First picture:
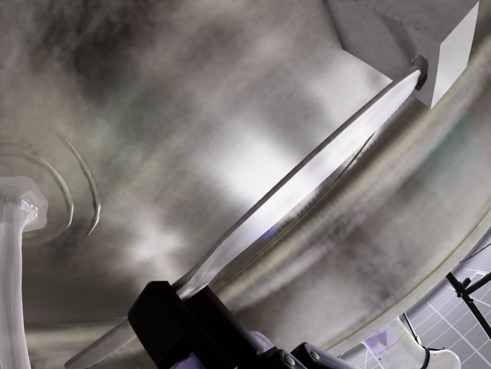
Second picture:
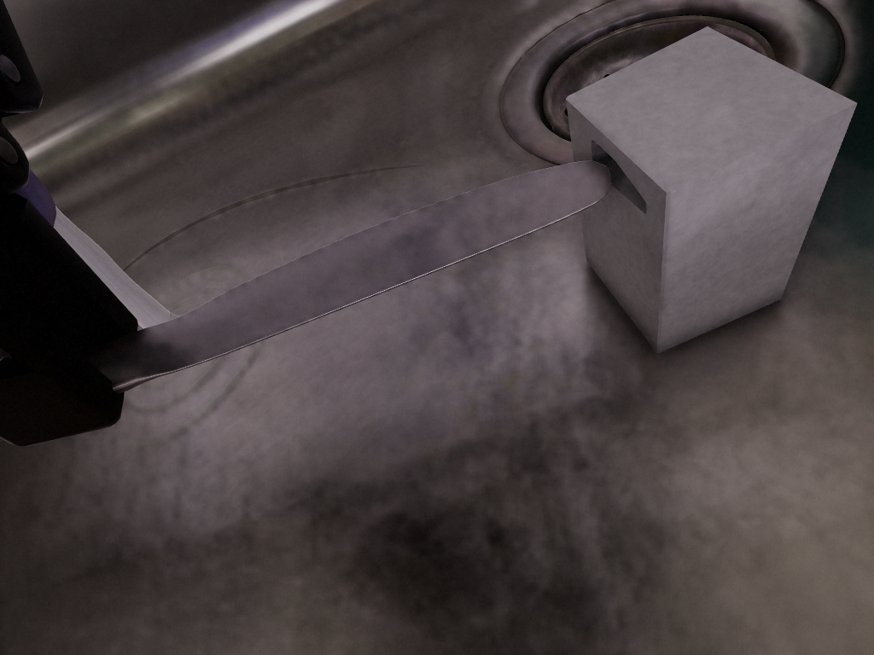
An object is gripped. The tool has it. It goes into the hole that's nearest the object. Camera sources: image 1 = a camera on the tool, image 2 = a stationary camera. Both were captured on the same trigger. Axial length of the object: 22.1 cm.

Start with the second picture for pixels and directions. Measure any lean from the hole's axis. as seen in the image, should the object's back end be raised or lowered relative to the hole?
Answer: it should be lowered.

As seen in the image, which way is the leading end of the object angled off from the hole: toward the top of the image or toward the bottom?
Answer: bottom

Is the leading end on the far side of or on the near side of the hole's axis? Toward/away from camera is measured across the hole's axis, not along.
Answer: Far side

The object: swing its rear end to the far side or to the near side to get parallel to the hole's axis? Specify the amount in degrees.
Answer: Near side, 1°
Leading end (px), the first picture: (419, 72)
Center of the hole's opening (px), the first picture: (418, 73)
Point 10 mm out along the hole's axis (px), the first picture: (402, 91)
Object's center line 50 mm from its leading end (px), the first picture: (319, 173)
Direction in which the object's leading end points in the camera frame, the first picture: [0.72, -0.67, -0.16]
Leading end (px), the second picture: (610, 170)
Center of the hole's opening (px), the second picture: (617, 177)
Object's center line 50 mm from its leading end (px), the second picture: (367, 266)
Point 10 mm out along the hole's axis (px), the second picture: (567, 200)
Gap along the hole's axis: 0.4 mm
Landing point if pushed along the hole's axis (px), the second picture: (612, 169)
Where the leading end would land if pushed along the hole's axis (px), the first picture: (420, 71)

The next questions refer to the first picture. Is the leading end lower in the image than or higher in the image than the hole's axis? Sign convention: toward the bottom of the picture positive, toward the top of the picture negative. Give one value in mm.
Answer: -0.1
